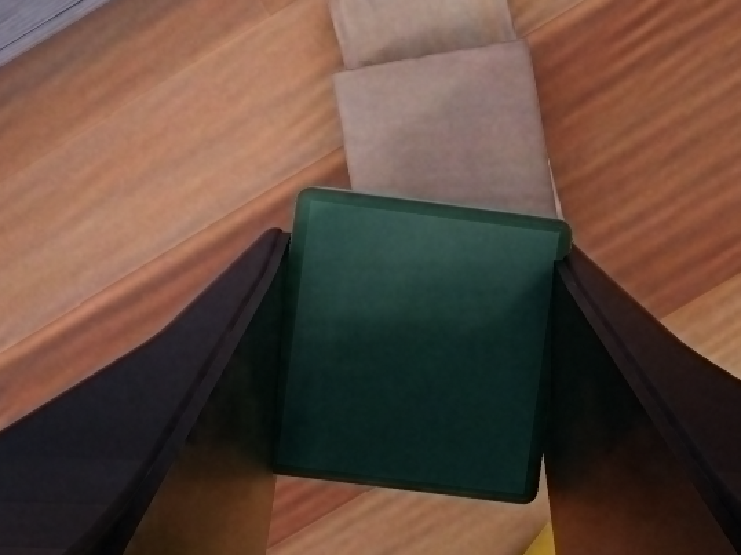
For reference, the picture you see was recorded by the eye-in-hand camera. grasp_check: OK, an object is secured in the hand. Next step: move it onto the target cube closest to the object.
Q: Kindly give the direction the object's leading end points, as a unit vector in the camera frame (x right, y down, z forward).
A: [-0.03, -0.03, 1.00]
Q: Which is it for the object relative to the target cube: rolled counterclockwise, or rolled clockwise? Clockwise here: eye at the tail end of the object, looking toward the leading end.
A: clockwise
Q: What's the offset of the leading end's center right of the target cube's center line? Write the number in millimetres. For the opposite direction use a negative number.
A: -5.5
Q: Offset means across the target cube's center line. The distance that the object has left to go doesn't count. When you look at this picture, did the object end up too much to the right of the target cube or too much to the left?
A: left
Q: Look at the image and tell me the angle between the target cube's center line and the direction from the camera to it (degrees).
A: 5
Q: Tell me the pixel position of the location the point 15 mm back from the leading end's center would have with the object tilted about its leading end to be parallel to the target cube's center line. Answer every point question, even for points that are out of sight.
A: (413, 343)
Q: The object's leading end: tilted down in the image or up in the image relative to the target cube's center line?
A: down
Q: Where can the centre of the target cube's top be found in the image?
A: (447, 158)
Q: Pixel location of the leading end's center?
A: (411, 316)
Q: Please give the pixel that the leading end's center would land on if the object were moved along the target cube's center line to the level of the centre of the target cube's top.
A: (409, 284)
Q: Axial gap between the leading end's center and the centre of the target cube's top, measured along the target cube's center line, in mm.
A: Can't tell exactly from nearly end-on: probably 8 to 25 mm. A look from the side would help.
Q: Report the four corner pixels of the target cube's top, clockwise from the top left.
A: (329, 71), (528, 35), (563, 243), (368, 278)
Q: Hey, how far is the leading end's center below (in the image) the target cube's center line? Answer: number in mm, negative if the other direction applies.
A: 18.2
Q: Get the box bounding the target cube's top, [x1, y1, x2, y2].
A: [329, 35, 563, 278]
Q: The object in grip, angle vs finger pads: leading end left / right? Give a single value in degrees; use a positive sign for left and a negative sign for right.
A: 0
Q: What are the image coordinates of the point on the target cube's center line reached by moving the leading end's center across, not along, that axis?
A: (456, 171)
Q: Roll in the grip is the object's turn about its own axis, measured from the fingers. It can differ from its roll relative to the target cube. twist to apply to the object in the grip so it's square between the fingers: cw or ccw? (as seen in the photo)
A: ccw
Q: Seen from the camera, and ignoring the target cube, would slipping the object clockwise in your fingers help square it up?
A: No
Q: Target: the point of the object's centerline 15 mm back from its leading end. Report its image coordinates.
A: (414, 332)
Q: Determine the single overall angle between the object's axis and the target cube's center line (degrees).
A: 5
